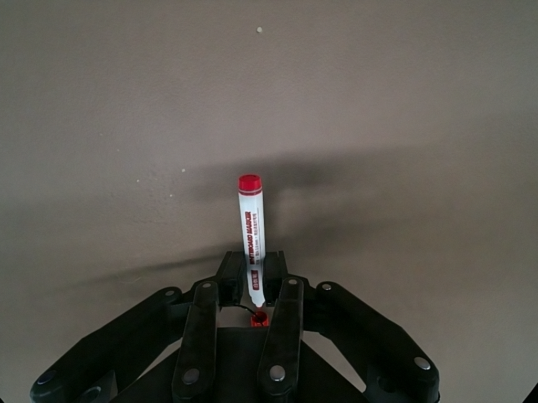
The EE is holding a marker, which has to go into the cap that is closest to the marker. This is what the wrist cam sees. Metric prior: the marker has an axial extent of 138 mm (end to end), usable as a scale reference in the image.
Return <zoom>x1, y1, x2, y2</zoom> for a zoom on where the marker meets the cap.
<zoom>210, 270, 310, 370</zoom>
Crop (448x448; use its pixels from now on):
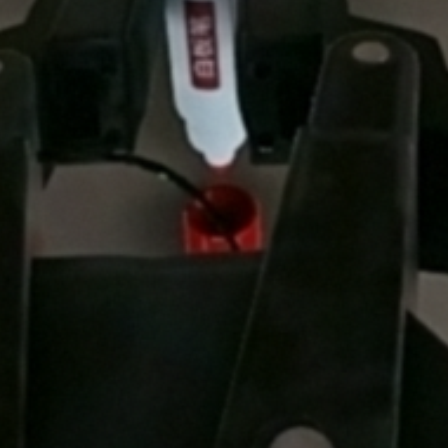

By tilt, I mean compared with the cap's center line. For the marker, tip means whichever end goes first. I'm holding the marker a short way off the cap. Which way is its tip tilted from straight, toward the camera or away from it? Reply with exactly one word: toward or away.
away
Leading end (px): (220, 169)
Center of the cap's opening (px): (221, 210)
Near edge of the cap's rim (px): (222, 234)
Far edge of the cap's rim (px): (221, 187)
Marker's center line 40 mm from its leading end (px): (211, 41)
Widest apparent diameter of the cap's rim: 62 px
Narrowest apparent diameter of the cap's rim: 46 px
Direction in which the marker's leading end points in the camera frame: [0.03, 0.88, 0.47]
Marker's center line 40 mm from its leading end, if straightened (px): (215, 6)
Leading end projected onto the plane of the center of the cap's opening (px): (222, 215)
